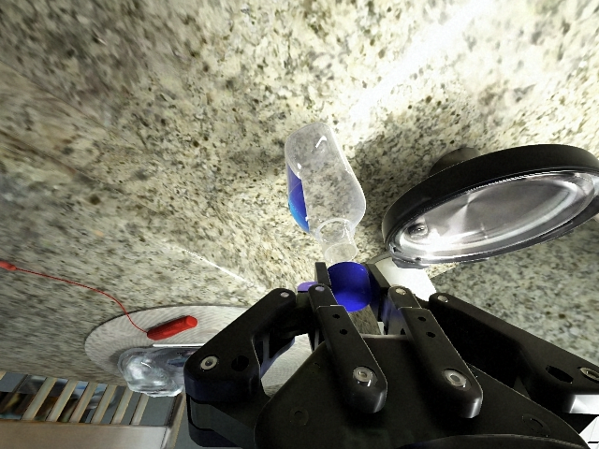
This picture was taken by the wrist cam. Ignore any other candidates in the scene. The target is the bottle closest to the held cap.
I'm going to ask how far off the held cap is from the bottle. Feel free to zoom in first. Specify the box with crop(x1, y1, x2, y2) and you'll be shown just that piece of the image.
crop(290, 220, 400, 330)
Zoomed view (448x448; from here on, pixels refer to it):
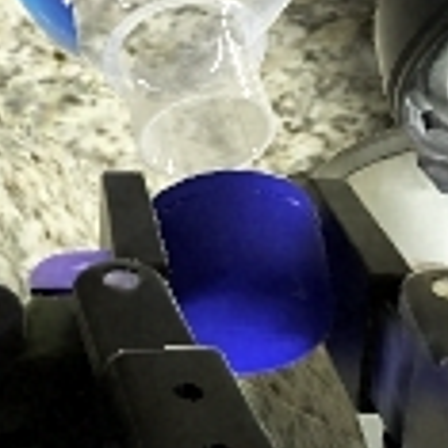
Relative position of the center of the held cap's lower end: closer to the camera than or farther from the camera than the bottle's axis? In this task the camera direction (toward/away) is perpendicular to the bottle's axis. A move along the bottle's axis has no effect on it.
farther
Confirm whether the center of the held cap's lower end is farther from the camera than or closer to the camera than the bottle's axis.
farther
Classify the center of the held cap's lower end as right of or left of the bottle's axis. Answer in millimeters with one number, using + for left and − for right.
0.6
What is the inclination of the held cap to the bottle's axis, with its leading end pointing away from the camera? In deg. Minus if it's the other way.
4.1
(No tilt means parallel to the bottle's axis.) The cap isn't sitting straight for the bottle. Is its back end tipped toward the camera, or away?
Toward
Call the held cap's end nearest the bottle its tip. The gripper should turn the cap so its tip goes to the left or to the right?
So the tip goes to the left.
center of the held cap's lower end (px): (225, 227)
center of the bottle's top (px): (205, 136)
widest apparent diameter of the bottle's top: 142 px
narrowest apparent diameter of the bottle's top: 87 px
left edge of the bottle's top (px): (136, 153)
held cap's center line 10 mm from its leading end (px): (233, 278)
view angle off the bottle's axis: 51.6°
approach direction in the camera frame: [-0.08, -0.68, 0.73]
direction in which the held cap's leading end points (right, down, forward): [0.03, -0.64, 0.76]
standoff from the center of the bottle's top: 18.0 mm
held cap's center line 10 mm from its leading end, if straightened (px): (239, 279)
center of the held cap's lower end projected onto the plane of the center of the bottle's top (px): (203, 144)
